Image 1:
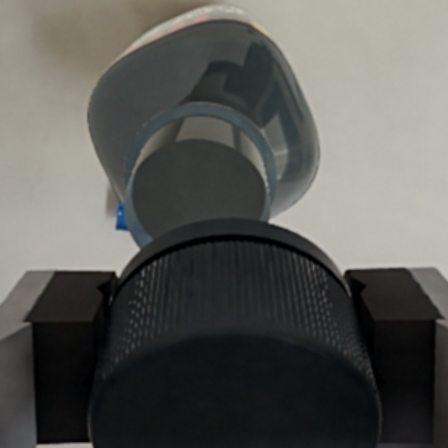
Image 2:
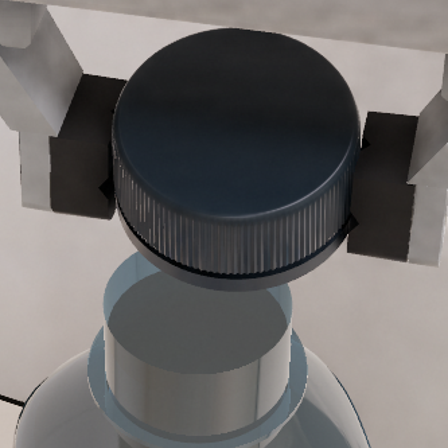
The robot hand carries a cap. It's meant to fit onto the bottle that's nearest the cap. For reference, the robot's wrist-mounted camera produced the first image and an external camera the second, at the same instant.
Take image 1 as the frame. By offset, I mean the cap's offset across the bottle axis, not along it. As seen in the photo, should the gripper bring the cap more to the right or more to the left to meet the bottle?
It should bring it more to the left.

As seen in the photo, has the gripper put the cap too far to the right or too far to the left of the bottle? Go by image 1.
It has put it too far to the right.

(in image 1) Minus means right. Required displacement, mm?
7.0 mm

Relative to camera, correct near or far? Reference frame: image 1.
Near

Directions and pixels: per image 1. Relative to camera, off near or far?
Far

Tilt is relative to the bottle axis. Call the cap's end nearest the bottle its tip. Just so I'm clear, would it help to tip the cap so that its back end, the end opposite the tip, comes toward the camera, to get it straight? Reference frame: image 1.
Yes

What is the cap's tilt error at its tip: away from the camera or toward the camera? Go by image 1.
The tip is off by 10° toward the camera.
